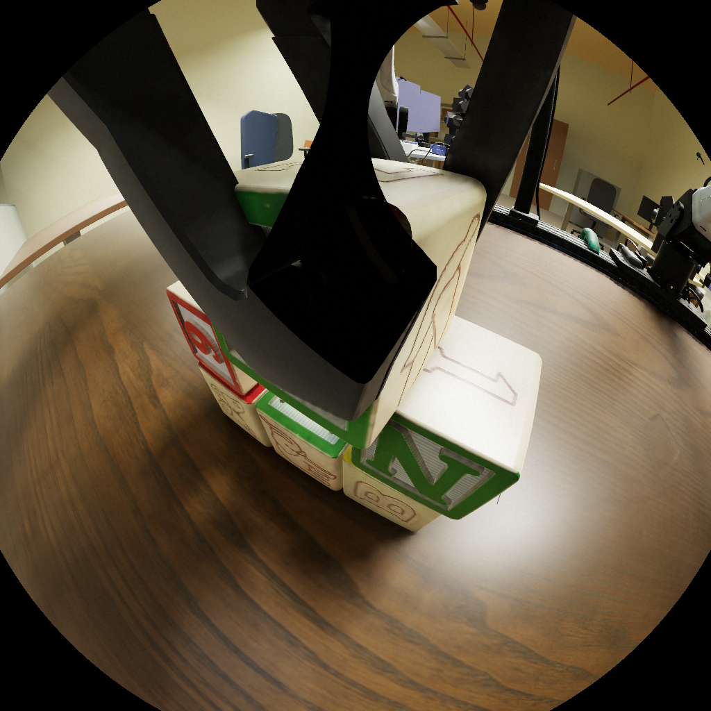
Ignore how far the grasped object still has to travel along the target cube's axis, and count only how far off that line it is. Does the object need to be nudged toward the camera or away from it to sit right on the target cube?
Away from it
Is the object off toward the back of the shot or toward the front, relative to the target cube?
Toward the front
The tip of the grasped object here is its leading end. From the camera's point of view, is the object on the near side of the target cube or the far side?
The near side.
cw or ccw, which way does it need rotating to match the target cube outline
ccw
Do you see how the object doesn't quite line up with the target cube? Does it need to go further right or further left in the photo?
It needs to go further left.
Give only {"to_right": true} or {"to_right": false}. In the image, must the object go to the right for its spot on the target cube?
{"to_right": false}
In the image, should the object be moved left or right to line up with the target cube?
Left
